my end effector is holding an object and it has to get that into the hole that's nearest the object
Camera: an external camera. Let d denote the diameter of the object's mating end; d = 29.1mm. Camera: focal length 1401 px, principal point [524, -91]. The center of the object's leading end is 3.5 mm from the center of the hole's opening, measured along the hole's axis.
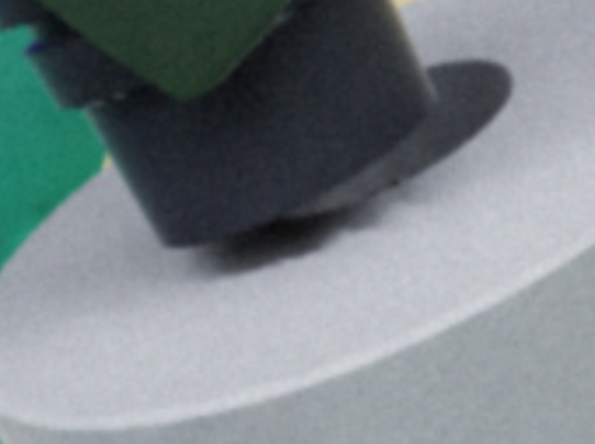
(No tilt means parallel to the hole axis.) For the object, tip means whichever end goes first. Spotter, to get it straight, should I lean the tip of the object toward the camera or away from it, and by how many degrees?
Away from the camera, 6°
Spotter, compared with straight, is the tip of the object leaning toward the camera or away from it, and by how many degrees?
Toward the camera, 6°
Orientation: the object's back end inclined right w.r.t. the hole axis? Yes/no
no
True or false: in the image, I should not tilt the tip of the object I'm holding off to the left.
False
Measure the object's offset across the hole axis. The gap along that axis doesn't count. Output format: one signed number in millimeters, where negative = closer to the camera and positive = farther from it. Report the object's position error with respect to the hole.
-8.1
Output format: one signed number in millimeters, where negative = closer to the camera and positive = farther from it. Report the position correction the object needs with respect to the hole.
8.1
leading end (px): [299, 162]
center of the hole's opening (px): [373, 134]
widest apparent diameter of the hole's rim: 306 px
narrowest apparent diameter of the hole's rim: 101 px
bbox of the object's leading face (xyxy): [158, 86, 436, 248]
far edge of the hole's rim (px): [351, 94]
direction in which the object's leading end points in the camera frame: [0.42, 0.89, 0.14]
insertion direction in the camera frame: [0.36, 0.90, 0.23]
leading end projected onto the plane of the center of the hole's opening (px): [314, 194]
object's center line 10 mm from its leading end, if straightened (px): [255, 68]
